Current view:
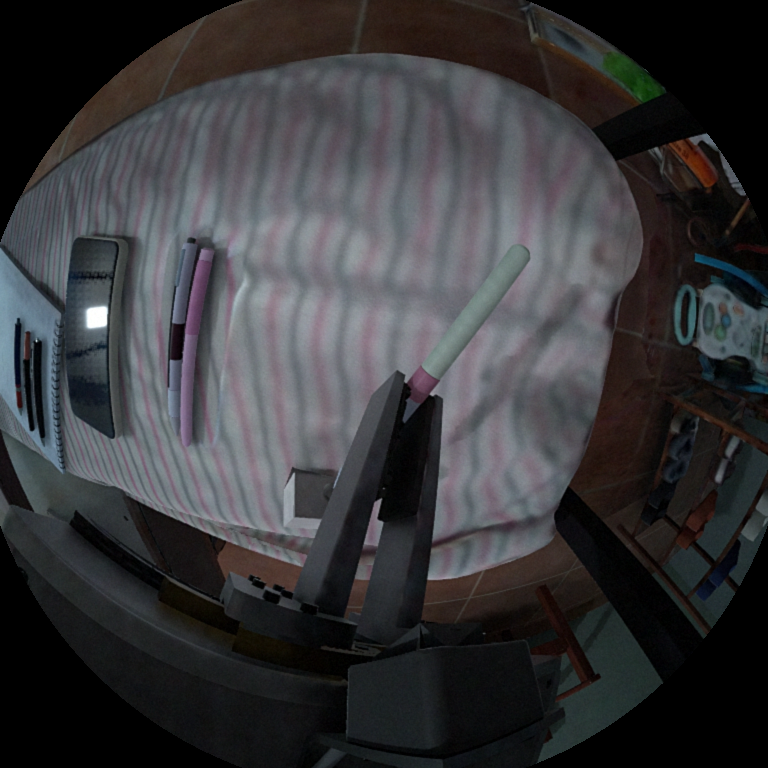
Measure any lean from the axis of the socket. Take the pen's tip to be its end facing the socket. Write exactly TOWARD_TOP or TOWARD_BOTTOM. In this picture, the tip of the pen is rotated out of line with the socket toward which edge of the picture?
TOWARD_BOTTOM
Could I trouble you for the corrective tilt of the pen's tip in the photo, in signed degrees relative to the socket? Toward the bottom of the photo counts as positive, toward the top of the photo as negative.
-20°
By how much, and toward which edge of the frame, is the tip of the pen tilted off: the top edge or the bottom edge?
20° toward the bottom edge
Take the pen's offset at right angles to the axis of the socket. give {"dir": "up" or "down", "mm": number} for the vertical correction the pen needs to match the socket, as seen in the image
{"dir": "up", "mm": 1.7}
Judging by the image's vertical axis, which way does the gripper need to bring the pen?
Up
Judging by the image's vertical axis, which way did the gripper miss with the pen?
Down
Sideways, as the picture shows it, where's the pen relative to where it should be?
Too far left
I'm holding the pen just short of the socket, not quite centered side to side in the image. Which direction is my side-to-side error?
Leftward.
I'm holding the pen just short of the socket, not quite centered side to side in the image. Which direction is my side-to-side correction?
Rightward.
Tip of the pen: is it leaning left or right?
Left.
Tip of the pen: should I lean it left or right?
Right.
